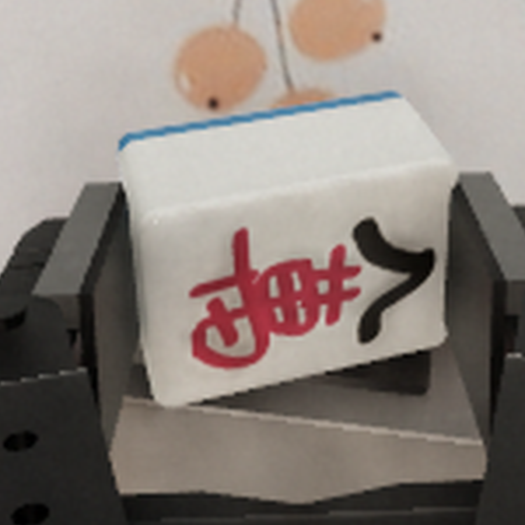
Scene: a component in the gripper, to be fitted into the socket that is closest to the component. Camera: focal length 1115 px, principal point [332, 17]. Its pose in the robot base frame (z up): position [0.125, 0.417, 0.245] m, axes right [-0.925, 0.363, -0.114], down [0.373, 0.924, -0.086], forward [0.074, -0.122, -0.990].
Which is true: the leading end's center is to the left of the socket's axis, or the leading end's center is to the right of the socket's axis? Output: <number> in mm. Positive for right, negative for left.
0

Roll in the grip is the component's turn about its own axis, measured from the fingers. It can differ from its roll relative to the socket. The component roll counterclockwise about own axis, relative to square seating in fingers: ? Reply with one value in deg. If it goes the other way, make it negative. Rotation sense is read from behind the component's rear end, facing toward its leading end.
15

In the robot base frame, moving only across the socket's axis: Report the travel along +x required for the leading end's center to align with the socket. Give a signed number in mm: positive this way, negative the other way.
0

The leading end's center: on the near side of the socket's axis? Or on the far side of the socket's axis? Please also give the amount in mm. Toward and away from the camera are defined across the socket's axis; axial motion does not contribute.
3 mm to the near side

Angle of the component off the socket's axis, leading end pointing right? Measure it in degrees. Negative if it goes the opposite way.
1

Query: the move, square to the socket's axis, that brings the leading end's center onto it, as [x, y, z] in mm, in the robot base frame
[0.1, -1.5, -2.2]

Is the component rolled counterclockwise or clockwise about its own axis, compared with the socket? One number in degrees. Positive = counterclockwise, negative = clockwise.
26

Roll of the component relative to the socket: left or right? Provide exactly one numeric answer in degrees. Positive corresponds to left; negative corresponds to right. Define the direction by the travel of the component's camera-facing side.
-26

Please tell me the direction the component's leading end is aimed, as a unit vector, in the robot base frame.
[0.37, 0.78, -0.51]

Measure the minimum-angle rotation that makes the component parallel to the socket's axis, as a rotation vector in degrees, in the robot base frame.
[1, -1, -1]

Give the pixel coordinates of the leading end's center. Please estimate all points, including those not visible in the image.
[288, 330]

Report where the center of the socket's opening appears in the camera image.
[286, 325]

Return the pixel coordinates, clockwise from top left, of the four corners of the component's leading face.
[133, 313], [396, 259], [449, 348], [158, 415]

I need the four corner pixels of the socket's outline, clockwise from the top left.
[164, 263], [437, 292], [428, 397], [120, 360]

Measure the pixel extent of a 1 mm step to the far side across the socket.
4.5

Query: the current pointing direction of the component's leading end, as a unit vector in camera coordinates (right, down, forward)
[0.00, 0.90, 0.43]

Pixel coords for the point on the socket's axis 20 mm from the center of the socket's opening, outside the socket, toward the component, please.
[286, 214]

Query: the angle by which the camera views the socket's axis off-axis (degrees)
50

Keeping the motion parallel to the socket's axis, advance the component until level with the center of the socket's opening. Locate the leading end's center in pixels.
[288, 337]
